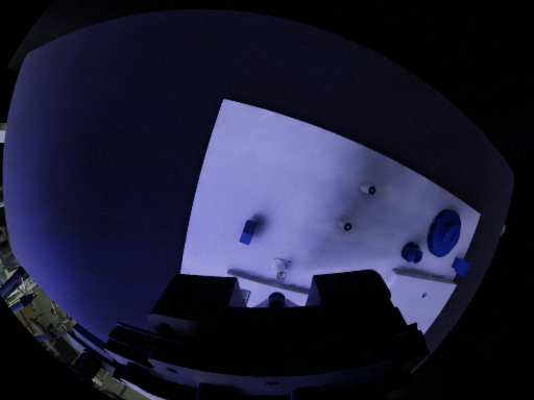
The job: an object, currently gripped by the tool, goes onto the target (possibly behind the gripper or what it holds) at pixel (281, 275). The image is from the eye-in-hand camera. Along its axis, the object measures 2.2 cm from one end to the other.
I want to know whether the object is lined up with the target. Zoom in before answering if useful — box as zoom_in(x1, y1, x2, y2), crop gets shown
zoom_in(220, 240, 330, 350)
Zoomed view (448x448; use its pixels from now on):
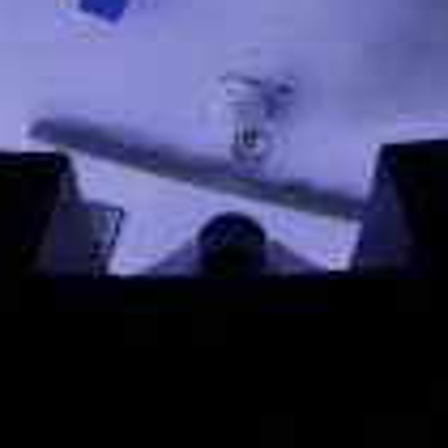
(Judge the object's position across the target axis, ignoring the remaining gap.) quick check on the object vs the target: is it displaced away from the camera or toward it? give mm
away from the camera, 7 mm
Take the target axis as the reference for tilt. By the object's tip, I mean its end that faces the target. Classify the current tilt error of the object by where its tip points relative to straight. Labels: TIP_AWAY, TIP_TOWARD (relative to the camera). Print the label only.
TIP_AWAY
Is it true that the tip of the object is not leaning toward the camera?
Yes
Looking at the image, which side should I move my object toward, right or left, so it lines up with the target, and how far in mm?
Right, 5 mm
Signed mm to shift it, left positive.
-5 mm
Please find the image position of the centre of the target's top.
(250, 146)
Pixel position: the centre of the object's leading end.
(232, 241)
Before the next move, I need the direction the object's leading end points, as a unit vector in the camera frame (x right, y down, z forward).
[0.03, -0.02, 1.00]
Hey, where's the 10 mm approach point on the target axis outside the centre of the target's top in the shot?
(252, 169)
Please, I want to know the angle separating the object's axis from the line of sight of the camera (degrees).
30°
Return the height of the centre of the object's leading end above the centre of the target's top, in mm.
26 mm
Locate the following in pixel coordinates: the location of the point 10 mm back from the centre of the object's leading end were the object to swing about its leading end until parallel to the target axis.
(233, 271)
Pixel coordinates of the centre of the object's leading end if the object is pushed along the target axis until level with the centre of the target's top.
(229, 173)
